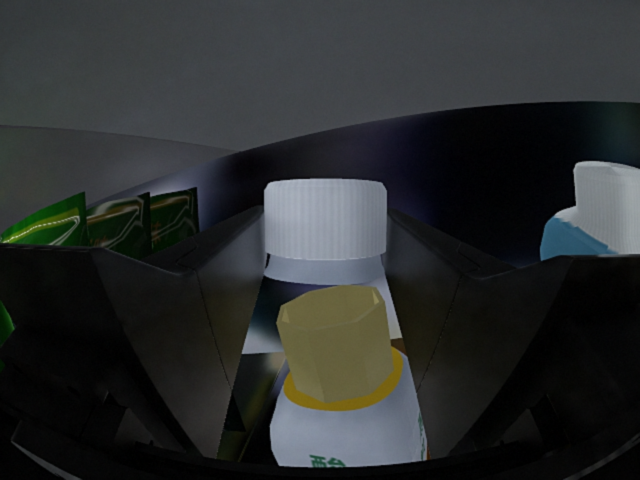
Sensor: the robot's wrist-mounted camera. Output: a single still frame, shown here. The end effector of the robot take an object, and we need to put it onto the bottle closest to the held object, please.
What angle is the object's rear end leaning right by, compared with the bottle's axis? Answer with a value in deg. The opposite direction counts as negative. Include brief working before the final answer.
Lower end at [325, 270]
20 mm back along its center line: [325, 204]
If it were straight, that would be at [312, 206]
The difference has a component of 13.3 px right
At about 3.33 px/mm, that's 13.3 / 3.33 = 4.0 mm
Its rear end leans asin(4.0 / 20) = 12° that way, so its lower end points left
=> 12
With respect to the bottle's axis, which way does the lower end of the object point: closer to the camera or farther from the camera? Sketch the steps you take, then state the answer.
If it were straight, the object would be seen about 74° from end-on
It's seen about 78° from end-on
Its rear end leans 78 - 74 = 4° farther from the camera, so its lower end points closer to the camera
=> closer
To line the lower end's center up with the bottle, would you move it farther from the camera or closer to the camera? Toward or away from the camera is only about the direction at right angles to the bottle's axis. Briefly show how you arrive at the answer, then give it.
Lower end at [325, 270], bottle at [329, 304]
Gap along the axis ≈ 6.7 mm
Pushed straight on, it lands at [329, 290]
Its miss has a component of 13.7 px farther from the camera
Scale that way ≈ 1.18 px/mm
Offset = 13.7 / 1.18 = 11.6 mm
=> closer
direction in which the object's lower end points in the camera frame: [0.00, 0.99, 0.11]
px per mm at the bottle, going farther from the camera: 1.3
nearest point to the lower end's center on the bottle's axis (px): [325, 281]
